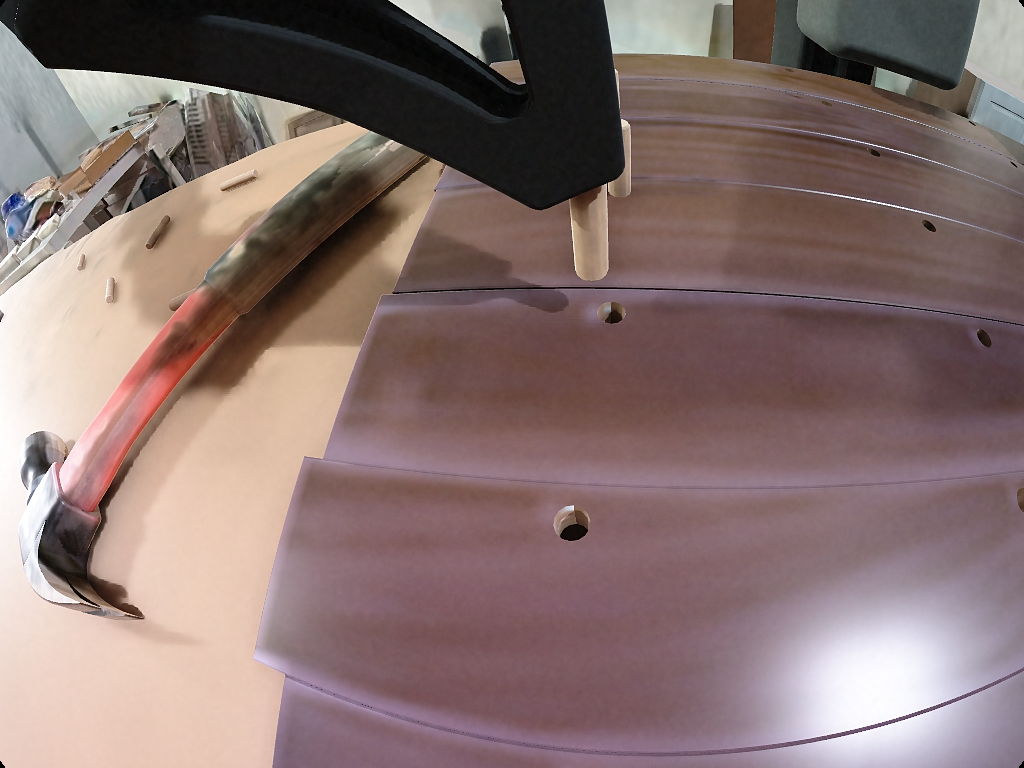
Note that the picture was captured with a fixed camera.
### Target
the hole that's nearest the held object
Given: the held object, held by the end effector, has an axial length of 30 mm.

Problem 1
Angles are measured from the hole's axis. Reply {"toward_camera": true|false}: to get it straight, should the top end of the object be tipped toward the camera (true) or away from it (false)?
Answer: {"toward_camera": true}
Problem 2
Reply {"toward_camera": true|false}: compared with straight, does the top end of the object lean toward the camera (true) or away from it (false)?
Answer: {"toward_camera": false}
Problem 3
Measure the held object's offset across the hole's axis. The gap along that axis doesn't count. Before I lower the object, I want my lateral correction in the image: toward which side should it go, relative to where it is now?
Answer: The right.
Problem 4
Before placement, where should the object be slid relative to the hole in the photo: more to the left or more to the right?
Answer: It should be slid more to the right.
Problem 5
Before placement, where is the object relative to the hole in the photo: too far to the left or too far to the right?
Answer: It's too far to the left.
